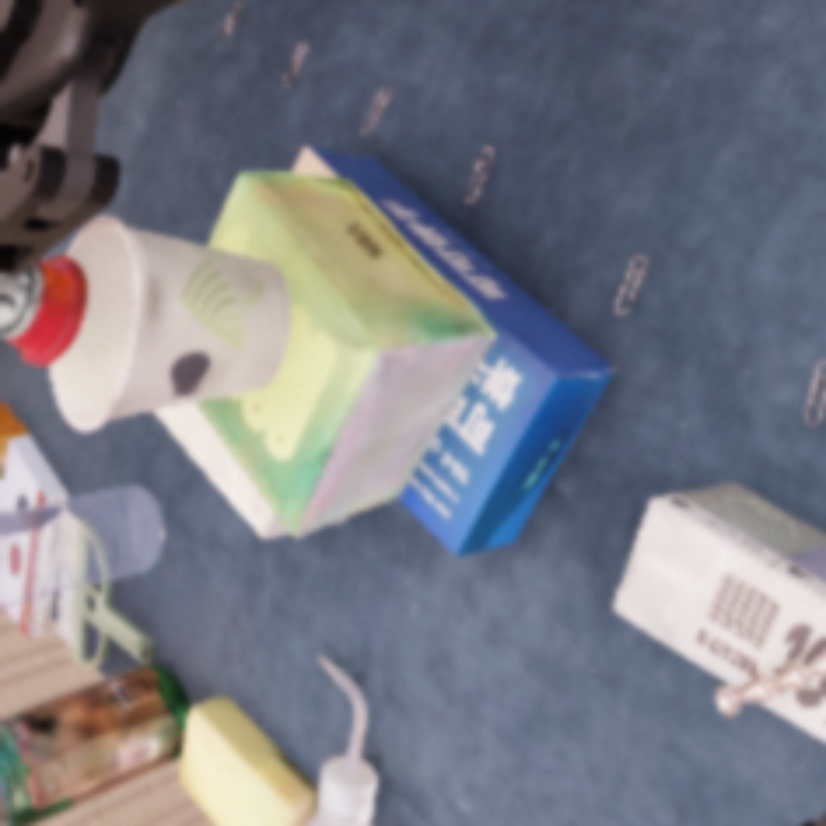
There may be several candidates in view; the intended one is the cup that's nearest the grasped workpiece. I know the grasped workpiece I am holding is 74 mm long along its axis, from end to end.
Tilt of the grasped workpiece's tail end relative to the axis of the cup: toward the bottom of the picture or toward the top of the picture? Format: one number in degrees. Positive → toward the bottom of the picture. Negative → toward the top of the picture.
-13
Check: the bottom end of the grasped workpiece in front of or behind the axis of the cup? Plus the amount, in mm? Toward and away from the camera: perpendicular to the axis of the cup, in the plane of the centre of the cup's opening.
Can't tell exactly from this view: probably between 0 mm and 12 mm behind. I'd look again from closer, or from another side.
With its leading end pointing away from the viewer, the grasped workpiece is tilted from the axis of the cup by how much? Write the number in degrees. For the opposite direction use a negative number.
15
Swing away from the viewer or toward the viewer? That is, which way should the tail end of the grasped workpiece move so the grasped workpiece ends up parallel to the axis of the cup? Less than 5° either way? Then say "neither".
Away
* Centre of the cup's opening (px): [89, 323]
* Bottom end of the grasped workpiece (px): [56, 312]
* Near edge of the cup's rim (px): [133, 323]
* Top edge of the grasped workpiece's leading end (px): [69, 259]
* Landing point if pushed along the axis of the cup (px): [85, 311]
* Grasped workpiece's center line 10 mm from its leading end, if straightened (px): [34, 312]
